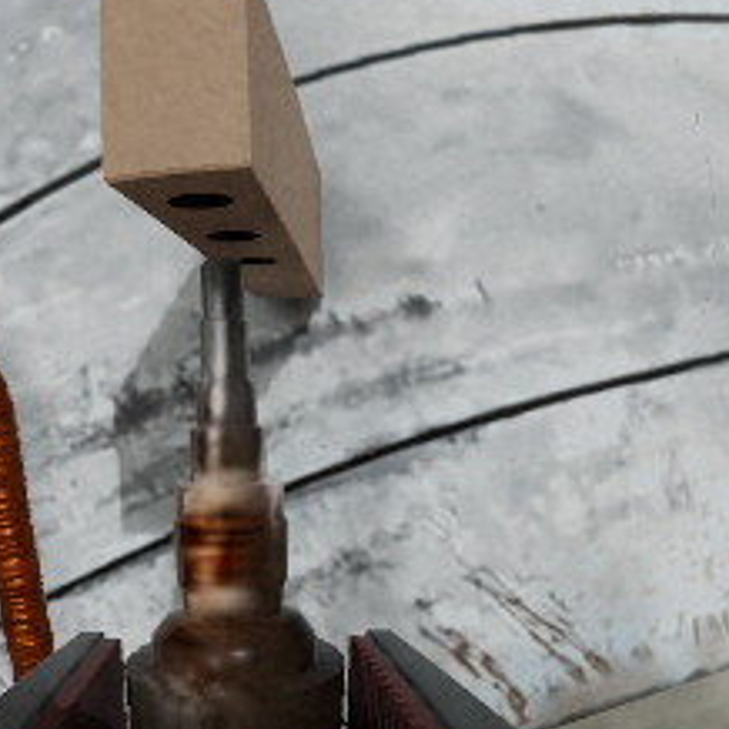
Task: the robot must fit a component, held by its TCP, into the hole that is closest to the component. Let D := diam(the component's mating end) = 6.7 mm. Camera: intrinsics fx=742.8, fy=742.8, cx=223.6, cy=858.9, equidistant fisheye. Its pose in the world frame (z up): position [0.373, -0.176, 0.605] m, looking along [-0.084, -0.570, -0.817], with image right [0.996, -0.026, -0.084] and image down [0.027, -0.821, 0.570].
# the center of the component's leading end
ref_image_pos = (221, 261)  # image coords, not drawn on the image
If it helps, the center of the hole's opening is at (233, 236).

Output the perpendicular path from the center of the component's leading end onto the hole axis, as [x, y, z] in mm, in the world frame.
[1.4, 0.0, -4.4]

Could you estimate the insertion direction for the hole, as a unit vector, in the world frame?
[0.00, 1.00, 0.00]

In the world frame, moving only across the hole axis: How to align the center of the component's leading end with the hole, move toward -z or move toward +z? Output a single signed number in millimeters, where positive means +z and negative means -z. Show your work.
Move to the right ≈ 1.7 mm, along [1.00, 0.00, -0.07]
Move away from the viewer ≈ 4.3 mm, along [-0.07, 0.00, -1.00]
z: 1.7 × -0.07 + 4.3 × -1.0 = -4.4 mm
Final answer: -4.4

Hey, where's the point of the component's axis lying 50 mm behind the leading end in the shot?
(232, 598)

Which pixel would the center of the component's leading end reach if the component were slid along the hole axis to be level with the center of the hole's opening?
(220, 229)

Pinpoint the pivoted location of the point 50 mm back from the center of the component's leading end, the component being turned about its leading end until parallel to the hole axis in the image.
(230, 597)

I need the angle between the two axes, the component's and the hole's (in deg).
1°
